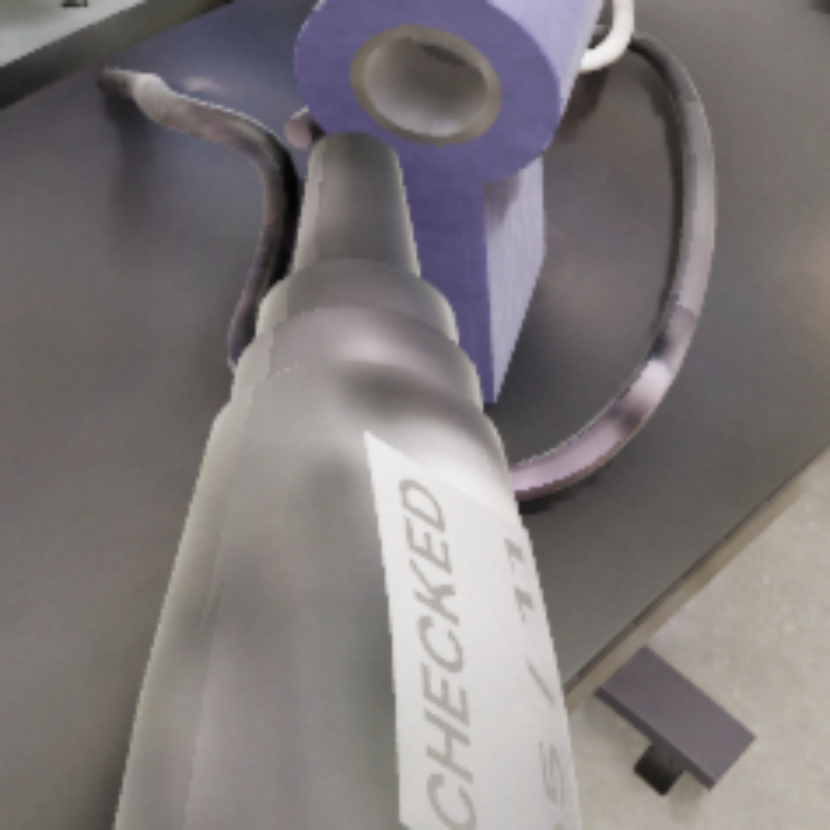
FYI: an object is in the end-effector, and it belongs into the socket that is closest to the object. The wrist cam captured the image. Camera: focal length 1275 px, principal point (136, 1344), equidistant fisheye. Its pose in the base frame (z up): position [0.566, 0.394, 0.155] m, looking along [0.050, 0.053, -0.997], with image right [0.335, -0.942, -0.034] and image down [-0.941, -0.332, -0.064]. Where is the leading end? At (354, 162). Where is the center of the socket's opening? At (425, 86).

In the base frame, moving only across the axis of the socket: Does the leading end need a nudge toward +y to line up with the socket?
no
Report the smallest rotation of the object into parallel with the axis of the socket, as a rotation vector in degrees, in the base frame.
[0, 6, -15]
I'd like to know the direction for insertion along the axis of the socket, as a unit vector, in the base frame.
[1.00, 0.00, 0.00]
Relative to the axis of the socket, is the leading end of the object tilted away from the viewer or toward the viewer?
toward
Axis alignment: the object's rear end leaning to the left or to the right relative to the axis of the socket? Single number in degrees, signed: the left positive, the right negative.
-16
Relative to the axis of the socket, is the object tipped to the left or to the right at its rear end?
right
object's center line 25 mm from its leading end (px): (356, 298)
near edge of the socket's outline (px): (449, 44)
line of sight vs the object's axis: 39 degrees
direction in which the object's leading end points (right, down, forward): [0.07, -1.00, -0.04]
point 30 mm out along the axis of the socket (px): (367, 193)
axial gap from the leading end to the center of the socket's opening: 23 mm
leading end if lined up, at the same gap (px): (382, 166)
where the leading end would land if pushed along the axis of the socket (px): (399, 83)
